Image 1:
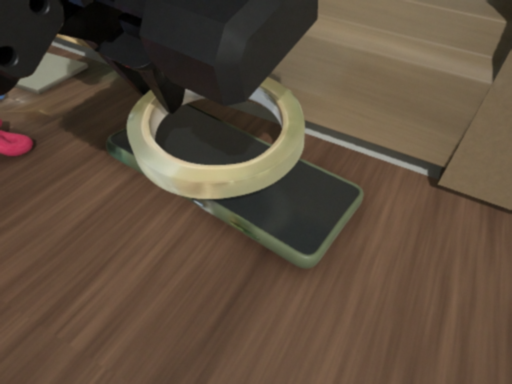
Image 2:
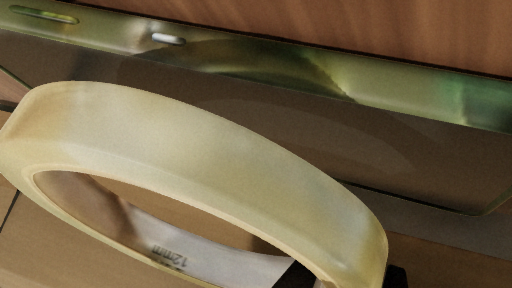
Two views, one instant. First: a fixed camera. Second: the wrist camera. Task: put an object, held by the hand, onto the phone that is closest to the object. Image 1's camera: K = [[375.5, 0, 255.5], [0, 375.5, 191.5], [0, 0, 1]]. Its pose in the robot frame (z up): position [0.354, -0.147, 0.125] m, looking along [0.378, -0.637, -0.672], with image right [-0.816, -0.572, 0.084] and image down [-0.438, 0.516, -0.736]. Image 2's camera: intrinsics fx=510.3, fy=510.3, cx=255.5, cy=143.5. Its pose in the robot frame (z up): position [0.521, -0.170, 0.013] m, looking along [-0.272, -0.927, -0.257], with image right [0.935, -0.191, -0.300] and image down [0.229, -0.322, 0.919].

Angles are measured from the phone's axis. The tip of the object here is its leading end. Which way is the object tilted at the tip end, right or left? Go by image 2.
Right
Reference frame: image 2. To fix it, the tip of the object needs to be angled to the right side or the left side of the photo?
It needs to be angled to the left side.
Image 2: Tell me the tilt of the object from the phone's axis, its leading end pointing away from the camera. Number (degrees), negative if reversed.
+11
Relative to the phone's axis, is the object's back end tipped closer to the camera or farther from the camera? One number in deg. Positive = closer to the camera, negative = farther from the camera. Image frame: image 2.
+11
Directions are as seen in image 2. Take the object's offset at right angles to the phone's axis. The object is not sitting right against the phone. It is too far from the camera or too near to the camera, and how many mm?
Too near to the camera, by 9 mm.
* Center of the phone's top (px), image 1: (231, 162)
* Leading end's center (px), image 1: (220, 135)
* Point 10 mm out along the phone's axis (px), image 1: (232, 150)
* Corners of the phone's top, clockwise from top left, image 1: (100, 139), (180, 98), (370, 187), (313, 263)
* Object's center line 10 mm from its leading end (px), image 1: (218, 122)
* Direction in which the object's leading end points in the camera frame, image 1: [0.03, 0.62, 0.78]
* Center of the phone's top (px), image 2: (220, 122)
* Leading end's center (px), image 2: (197, 195)
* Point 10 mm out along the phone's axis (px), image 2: (209, 154)
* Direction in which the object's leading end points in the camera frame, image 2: [0.33, -0.84, 0.43]
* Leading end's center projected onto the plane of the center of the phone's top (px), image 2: (225, 115)
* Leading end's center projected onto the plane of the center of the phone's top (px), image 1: (219, 165)
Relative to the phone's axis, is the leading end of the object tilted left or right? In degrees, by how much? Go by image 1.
7° right
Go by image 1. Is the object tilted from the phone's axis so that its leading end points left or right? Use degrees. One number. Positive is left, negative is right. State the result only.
-7
